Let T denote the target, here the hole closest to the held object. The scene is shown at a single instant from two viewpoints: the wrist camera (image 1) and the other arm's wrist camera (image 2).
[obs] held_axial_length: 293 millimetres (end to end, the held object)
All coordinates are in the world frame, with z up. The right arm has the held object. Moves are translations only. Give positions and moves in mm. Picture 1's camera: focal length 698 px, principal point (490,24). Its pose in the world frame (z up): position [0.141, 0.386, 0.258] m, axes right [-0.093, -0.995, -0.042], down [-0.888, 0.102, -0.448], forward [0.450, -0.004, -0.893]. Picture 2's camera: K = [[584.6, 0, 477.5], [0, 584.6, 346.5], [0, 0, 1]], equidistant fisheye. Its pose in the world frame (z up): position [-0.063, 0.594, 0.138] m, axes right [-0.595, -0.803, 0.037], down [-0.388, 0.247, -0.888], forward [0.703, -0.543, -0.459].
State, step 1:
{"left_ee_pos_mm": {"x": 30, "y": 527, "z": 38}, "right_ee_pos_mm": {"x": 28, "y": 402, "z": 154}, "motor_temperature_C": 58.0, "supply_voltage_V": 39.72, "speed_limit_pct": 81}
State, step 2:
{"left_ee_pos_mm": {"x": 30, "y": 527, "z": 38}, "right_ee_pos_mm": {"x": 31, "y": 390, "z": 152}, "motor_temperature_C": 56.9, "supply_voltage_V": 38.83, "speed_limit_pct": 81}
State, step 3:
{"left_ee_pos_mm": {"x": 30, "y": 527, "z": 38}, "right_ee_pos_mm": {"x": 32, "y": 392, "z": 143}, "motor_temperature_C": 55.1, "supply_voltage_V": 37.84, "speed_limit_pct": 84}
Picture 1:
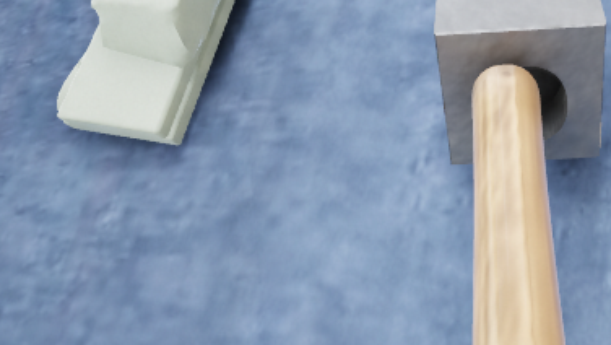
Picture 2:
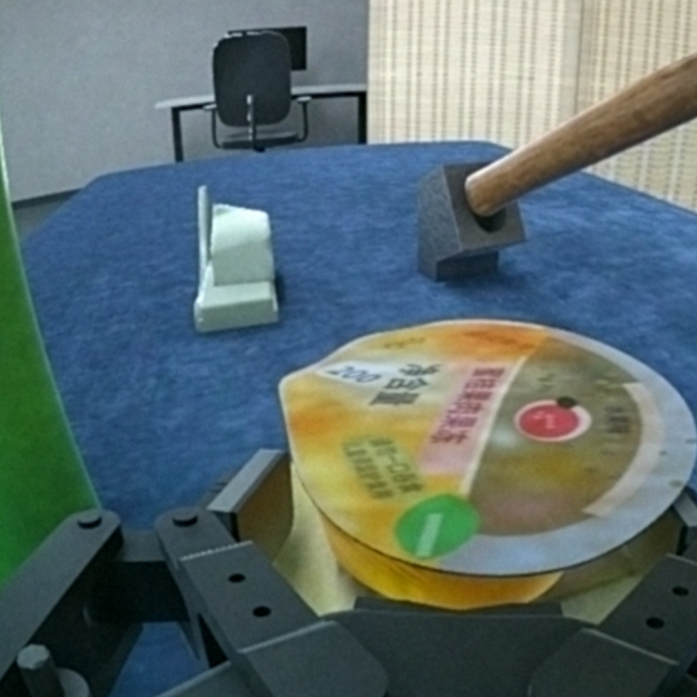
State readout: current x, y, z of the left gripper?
{"x": 30, "y": 527, "z": 38}

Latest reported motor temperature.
55.1 C
